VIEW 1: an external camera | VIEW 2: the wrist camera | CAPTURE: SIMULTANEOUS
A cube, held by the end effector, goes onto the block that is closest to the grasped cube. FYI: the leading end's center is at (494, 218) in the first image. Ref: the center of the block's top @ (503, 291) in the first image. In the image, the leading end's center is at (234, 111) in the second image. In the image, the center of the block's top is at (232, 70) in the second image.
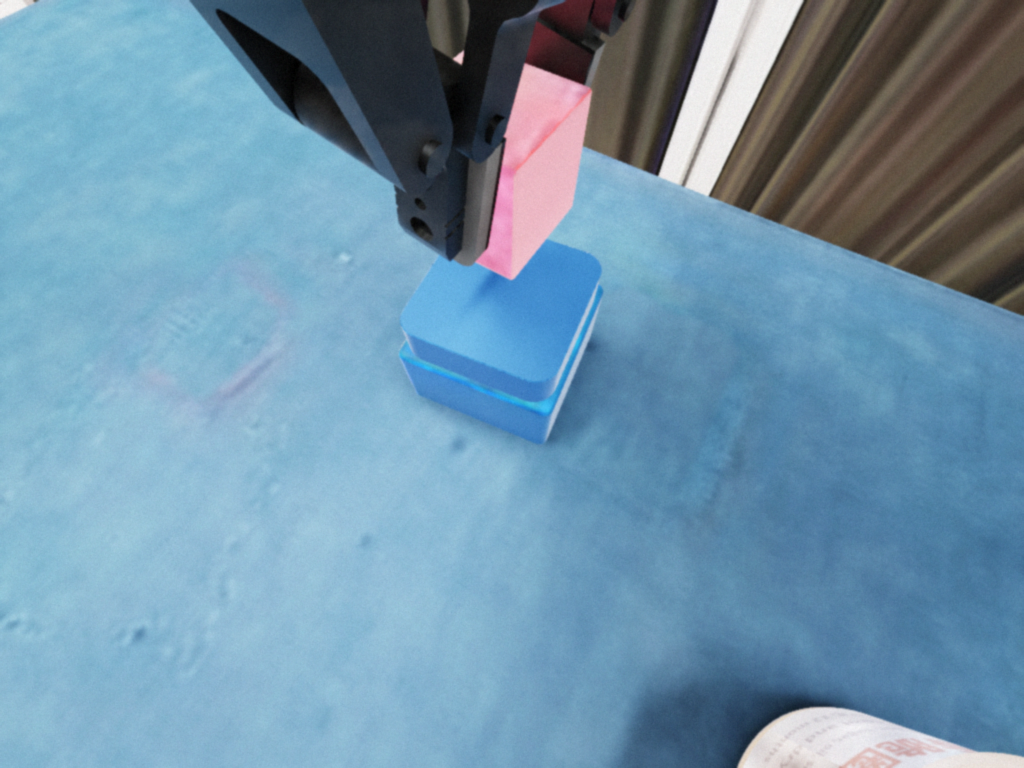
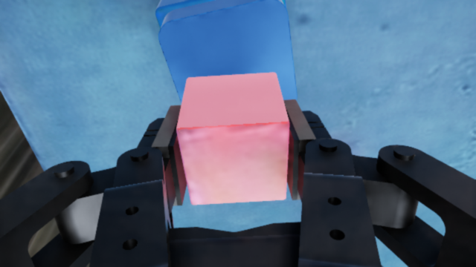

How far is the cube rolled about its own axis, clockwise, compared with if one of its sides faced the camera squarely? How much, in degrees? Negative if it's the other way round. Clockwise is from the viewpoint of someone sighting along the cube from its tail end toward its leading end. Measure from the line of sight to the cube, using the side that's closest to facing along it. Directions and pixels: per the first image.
34.3
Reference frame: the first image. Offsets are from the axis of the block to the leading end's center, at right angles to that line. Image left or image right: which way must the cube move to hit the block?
Image right
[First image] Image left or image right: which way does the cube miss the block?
Image left
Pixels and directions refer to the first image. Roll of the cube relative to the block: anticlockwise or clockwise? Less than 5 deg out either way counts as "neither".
clockwise
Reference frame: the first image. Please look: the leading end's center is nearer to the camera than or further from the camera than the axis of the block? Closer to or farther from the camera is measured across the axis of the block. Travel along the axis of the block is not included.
further
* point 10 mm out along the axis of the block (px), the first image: (503, 273)
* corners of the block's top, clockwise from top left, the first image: (466, 211), (608, 258), (550, 390), (389, 327)
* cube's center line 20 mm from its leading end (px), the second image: (235, 140)
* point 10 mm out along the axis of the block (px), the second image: (233, 80)
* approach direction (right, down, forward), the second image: [-0.05, -0.59, 0.80]
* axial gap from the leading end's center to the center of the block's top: 3.22 cm
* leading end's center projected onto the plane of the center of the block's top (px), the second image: (231, 77)
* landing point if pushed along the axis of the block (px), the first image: (497, 285)
